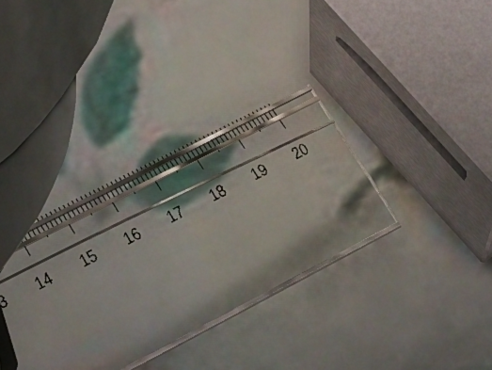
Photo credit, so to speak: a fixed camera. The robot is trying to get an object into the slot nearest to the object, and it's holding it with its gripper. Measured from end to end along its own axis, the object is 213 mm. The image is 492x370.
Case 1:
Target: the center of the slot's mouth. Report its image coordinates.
[400, 104]
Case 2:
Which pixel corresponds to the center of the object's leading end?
[356, 153]
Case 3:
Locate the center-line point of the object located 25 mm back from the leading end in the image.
[253, 206]
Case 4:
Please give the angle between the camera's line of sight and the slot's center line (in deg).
74
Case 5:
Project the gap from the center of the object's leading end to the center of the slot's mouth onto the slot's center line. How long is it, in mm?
12.2 mm
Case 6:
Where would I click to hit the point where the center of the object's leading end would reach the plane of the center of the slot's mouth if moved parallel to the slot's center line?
[399, 118]
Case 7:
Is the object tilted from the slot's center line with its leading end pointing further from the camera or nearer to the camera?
Further
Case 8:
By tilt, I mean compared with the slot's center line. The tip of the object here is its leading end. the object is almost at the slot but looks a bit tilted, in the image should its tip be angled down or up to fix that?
its tip should be angled up.
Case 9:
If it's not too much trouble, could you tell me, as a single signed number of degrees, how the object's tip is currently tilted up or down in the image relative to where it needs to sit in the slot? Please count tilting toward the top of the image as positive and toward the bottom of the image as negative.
-10°
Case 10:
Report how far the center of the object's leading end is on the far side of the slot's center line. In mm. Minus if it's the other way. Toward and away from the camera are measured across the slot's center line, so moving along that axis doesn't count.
6.9
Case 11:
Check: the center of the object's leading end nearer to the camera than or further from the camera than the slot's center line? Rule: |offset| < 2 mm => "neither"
Further
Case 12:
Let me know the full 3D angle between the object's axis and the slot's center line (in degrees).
12
